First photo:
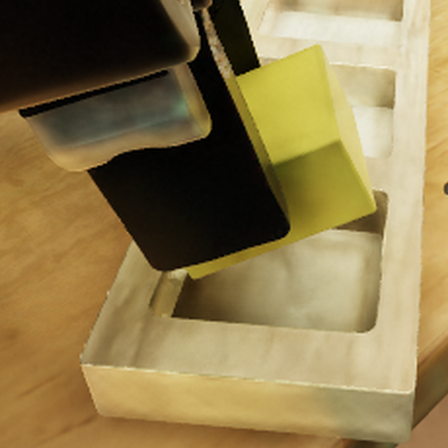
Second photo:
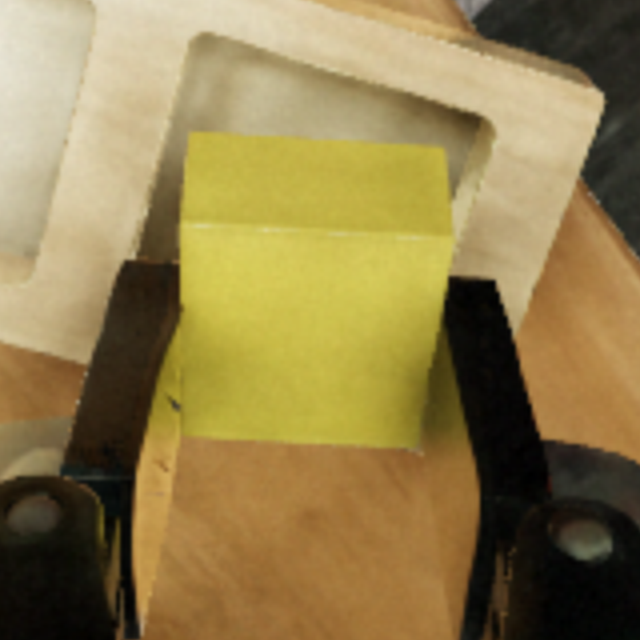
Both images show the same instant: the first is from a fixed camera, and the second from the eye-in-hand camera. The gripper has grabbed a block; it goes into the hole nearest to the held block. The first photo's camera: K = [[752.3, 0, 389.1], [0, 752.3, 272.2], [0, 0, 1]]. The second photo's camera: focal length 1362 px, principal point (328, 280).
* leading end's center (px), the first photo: (278, 192)
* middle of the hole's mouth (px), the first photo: (279, 247)
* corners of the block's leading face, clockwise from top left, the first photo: (194, 176), (354, 113), (379, 212), (193, 282)
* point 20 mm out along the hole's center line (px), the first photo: (275, 158)
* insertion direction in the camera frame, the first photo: [-0.07, 0.72, 0.69]
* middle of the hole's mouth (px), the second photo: (303, 219)
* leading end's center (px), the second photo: (308, 249)
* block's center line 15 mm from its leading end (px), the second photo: (308, 338)
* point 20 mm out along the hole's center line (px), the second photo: (304, 268)
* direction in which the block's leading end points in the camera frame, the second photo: [-0.01, -0.66, 0.75]
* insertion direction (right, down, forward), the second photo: [-0.02, -0.32, 0.95]
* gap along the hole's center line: 13.2 mm
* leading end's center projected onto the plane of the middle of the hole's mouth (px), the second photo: (307, 217)
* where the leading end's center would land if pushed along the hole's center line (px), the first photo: (281, 249)
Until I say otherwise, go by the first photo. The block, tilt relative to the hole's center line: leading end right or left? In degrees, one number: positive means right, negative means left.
22.6
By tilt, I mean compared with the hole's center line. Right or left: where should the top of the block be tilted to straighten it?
right
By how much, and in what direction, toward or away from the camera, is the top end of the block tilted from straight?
1.7° toward the camera
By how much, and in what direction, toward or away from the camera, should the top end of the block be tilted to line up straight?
1.7° away from the camera
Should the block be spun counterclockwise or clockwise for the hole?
Clockwise
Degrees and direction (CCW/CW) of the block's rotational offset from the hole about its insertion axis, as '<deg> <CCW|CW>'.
13.3 CCW
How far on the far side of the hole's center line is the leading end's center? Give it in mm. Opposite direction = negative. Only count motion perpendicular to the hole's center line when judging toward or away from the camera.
-0.5
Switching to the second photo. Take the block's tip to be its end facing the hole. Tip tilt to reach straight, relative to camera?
22.7° away from the camera.
